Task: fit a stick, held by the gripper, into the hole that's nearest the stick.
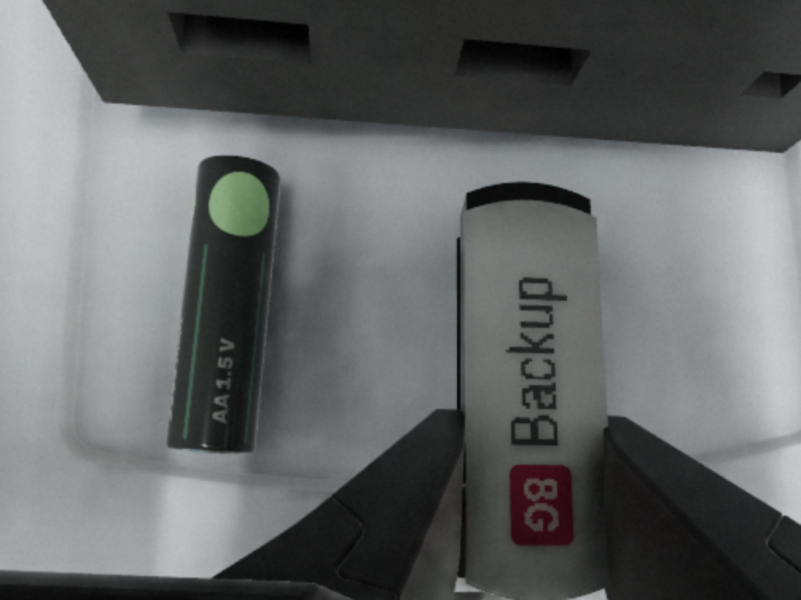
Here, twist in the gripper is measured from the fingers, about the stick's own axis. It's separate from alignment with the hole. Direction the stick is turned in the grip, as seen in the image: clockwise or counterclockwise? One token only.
clockwise
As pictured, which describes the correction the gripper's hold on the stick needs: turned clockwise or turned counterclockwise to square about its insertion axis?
It needs to be turned counterclockwise.
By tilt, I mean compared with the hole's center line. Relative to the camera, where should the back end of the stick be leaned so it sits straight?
Away from the camera
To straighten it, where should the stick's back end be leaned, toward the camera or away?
It should be leaned away from the camera.
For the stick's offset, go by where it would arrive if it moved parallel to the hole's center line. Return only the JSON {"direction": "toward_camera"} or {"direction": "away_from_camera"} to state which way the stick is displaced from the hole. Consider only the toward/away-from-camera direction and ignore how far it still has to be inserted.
{"direction": "toward_camera"}
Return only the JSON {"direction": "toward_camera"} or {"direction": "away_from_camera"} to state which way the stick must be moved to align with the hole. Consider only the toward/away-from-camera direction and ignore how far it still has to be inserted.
{"direction": "away_from_camera"}
